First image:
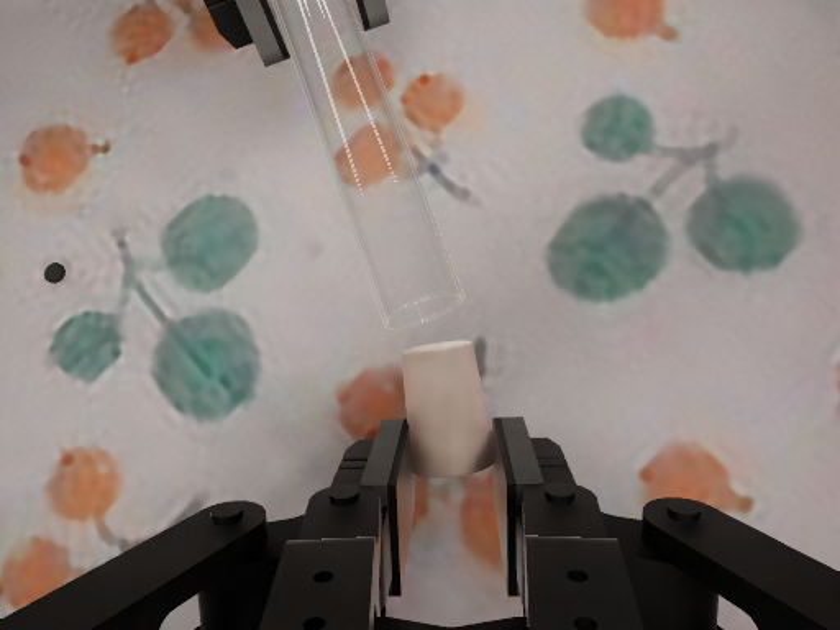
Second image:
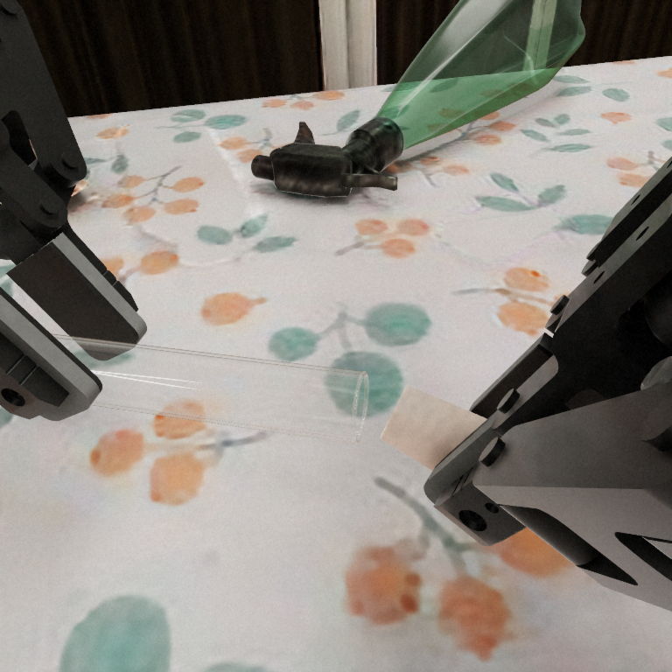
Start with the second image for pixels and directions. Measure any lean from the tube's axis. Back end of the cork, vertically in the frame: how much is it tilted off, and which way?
19.9°, down
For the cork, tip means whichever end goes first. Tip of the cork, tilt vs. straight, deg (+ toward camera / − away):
5.3°
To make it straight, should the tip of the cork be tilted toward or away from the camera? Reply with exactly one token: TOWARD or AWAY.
AWAY
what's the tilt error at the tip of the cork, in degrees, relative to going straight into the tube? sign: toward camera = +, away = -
+5.3°
